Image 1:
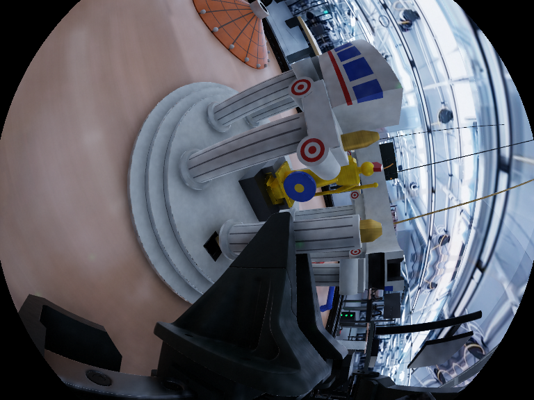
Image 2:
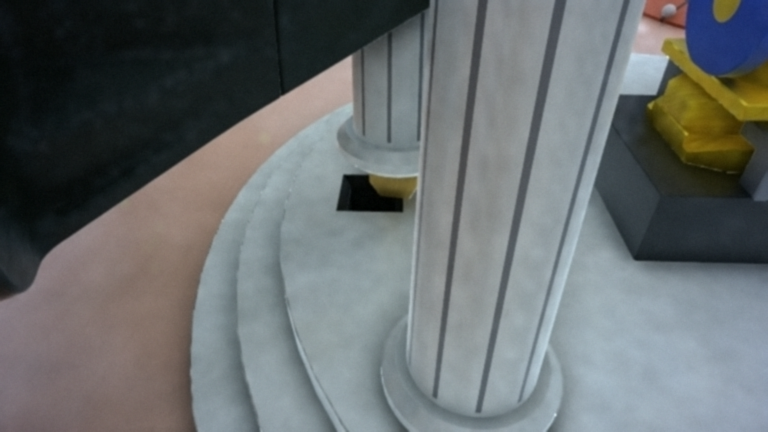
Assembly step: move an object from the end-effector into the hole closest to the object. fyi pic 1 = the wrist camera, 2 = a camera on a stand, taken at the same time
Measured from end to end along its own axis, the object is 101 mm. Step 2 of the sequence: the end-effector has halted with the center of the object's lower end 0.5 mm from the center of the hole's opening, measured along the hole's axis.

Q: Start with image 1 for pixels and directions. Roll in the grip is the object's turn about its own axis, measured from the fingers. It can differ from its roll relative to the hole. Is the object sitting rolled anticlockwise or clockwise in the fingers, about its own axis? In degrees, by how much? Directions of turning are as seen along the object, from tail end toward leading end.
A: Clockwise, 29°

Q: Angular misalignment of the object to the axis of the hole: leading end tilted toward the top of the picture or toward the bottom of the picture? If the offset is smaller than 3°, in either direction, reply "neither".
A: neither

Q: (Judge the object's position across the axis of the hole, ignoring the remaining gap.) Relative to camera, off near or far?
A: Far

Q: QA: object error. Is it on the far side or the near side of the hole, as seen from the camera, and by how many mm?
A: Far side, 4.1 mm

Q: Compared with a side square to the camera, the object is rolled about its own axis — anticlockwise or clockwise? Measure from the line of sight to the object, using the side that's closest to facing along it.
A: Anticlockwise

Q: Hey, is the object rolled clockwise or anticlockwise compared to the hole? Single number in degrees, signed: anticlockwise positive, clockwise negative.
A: -9

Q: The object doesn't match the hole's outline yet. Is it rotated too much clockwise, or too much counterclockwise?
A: It's rotated too much clockwise.
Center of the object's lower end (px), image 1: [220, 239]
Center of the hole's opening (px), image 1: [215, 246]
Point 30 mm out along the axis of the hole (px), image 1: [250, 247]
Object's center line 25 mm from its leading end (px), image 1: [248, 239]
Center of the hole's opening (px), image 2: [371, 192]
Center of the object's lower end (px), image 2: [397, 189]
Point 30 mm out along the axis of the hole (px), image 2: [368, 70]
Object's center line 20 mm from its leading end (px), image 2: [398, 112]
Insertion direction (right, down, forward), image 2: [0.01, 0.79, 0.62]
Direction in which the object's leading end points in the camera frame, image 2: [0.01, 0.79, 0.61]
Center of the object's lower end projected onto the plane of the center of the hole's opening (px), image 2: [397, 191]
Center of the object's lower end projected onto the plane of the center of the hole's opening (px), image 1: [219, 239]
